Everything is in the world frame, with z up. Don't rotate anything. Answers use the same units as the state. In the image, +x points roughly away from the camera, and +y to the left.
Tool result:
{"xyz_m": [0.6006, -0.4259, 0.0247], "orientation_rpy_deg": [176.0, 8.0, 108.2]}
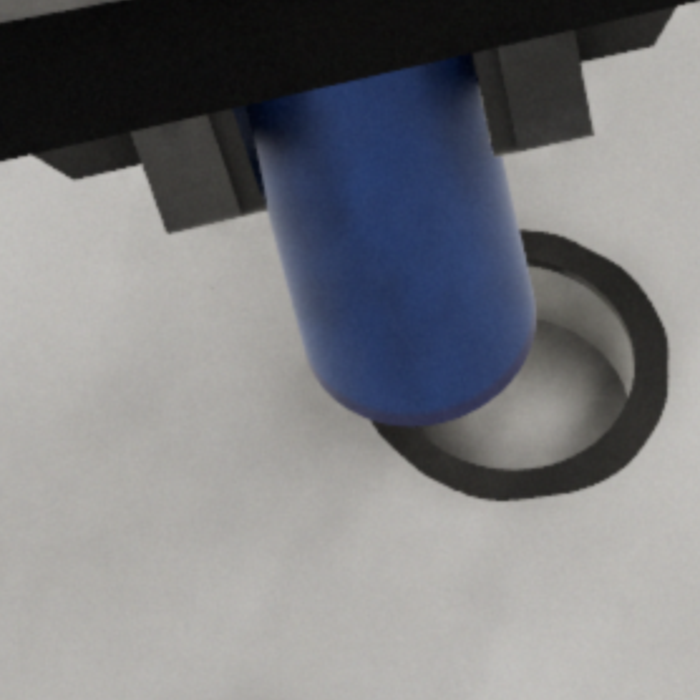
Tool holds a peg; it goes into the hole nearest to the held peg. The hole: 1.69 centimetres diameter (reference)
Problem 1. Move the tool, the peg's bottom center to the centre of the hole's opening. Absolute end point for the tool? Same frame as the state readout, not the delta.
[0.6074, -0.4317, 0.0092]
